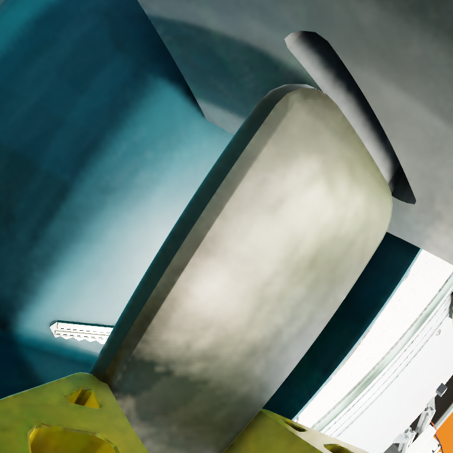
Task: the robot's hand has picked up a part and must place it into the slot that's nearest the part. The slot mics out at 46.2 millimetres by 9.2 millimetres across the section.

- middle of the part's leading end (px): x=357, y=143
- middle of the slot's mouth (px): x=366, y=130
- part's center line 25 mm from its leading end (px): x=293, y=244
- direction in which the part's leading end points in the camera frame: [0.54, -0.82, -0.21]
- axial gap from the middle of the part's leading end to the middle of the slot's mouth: 1 mm
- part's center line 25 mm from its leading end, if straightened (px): x=290, y=241
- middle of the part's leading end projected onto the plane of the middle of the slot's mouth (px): x=360, y=139
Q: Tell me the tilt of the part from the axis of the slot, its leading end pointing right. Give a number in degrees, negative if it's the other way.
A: -2
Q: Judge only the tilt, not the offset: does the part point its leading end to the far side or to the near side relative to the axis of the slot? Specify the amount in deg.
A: 0 degrees
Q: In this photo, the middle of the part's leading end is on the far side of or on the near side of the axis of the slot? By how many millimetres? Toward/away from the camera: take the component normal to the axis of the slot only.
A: 5 mm to the far side
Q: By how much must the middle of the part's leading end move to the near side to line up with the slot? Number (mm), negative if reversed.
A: 5
